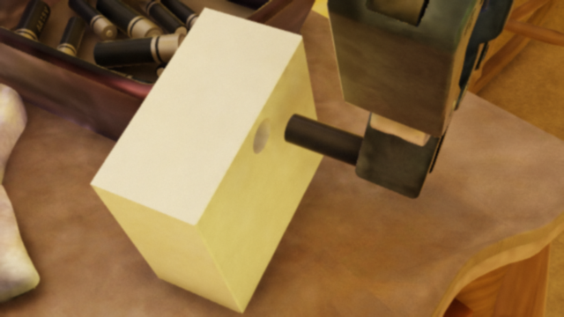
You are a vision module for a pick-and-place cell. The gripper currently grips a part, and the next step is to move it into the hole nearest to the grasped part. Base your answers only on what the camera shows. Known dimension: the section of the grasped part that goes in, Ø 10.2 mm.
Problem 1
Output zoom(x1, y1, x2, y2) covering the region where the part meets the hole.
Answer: zoom(200, 40, 380, 220)
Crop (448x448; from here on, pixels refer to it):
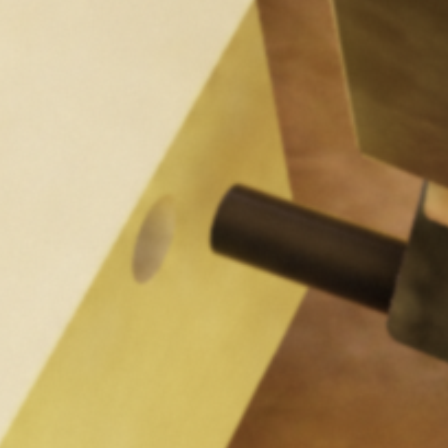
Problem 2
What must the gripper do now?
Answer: Tilt the part's back end 2° nearer to the camera, pivoting on its leading end. Move the part 6 mm toward the bottom of the picture and 1 mm nearer to the camera. Then guide it straight in.
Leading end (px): (223, 217)
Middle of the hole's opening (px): (154, 239)
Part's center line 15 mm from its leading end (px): (326, 253)
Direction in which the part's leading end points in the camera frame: [-0.90, -0.33, 0.29]
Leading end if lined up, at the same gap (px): (206, 257)
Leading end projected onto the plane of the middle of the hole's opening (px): (172, 200)
